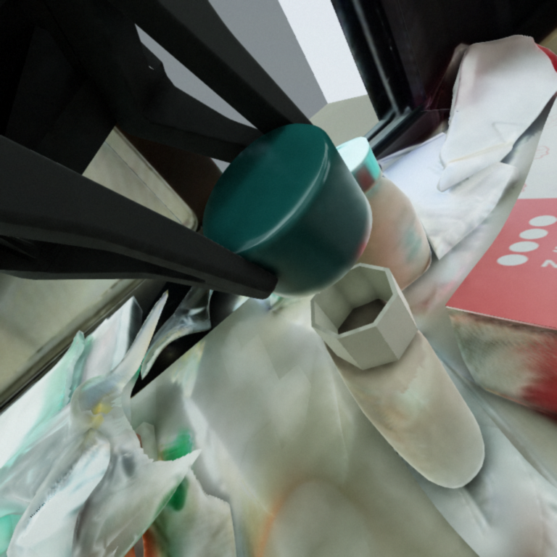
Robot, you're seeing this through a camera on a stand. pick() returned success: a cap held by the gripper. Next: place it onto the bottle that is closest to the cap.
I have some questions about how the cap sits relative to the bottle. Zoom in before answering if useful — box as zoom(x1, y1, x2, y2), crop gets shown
zoom(220, 120, 490, 390)
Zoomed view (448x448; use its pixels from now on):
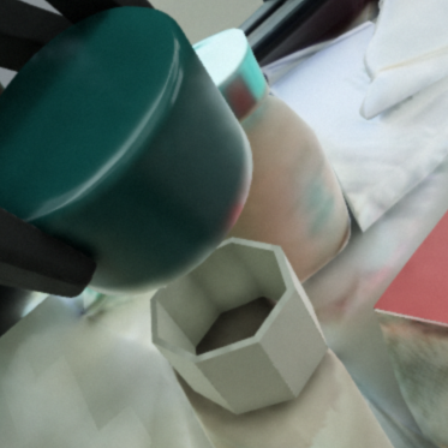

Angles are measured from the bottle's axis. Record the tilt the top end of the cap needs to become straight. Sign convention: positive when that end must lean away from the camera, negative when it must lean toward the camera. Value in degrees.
15°

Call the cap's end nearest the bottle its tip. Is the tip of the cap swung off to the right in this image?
Yes.

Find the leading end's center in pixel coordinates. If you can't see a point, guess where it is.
(145, 194)

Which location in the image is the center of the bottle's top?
(215, 294)

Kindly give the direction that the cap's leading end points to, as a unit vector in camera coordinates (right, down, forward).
[0.58, 0.42, 0.70]

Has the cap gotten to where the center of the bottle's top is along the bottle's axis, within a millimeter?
No

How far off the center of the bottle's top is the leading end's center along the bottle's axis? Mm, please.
26 mm

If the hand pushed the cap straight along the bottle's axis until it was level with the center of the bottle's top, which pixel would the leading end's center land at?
(213, 294)
